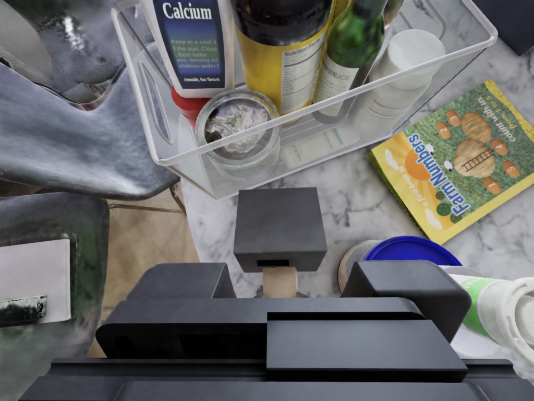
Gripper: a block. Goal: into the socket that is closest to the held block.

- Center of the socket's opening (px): (272, 263)
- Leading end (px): (280, 268)
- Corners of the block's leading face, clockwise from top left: (262, 267), (295, 266), (296, 269), (266, 270)
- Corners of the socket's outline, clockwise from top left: (255, 260), (289, 259), (289, 265), (257, 266)
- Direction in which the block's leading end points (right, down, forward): [-0.01, -0.90, 0.44]
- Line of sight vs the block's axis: 82°
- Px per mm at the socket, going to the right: 1.2
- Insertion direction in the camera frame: [0.00, -0.82, 0.57]
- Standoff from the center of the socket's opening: 4.2 mm
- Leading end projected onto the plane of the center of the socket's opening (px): (279, 263)

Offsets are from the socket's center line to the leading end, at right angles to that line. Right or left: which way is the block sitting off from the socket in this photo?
right

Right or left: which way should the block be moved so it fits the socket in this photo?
left

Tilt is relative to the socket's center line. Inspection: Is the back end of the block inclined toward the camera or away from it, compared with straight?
The back end is inclined 8° away from the camera.

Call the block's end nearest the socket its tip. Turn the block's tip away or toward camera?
away

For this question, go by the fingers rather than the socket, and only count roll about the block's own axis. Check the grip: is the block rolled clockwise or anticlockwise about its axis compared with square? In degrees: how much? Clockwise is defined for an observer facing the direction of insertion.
10° anticlockwise

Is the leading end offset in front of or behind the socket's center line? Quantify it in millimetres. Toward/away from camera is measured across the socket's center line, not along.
Hard to tell from this view: probably between 1.0 mm in front and 10.0 mm behind. I'd look again from closer, or from another side.

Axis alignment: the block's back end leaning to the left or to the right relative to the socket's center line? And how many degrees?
0°

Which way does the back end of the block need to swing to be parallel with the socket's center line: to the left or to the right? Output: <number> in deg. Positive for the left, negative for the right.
0
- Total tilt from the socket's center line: 8°
